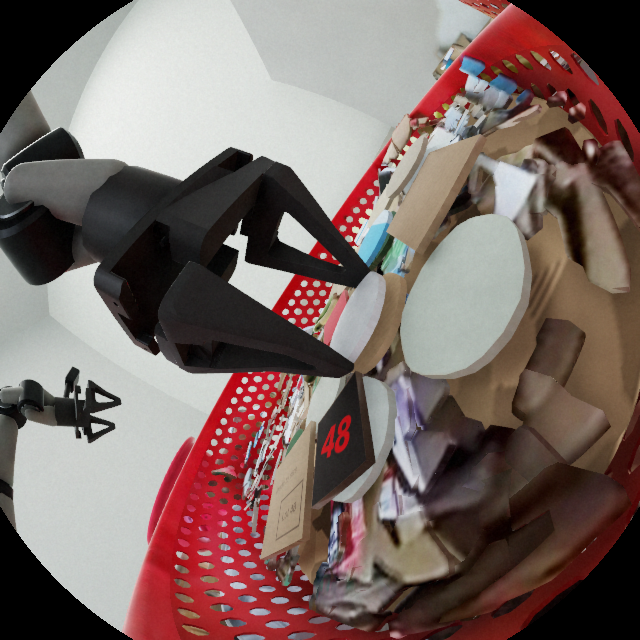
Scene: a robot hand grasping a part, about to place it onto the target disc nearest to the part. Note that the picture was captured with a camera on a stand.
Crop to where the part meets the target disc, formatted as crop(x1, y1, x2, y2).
crop(220, 220, 450, 450)
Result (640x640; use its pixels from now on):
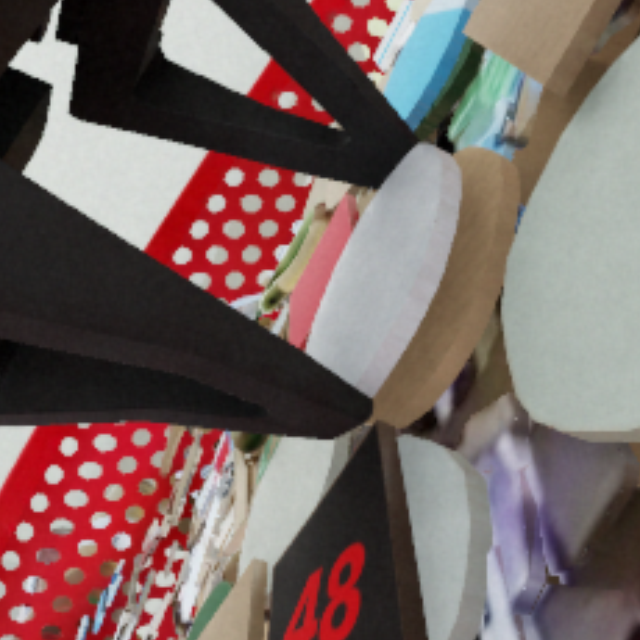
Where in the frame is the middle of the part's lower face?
(384, 281)
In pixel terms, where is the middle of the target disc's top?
(414, 282)
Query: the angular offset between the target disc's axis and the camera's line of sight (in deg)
71
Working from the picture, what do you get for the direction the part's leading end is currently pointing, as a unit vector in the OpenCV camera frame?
[0.90, 0.41, 0.15]
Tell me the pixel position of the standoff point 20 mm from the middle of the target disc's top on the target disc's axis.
(320, 238)
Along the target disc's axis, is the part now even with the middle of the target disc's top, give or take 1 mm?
no
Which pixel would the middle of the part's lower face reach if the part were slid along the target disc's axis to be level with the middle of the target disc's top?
(413, 295)
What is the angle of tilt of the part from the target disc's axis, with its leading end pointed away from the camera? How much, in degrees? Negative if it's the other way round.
0
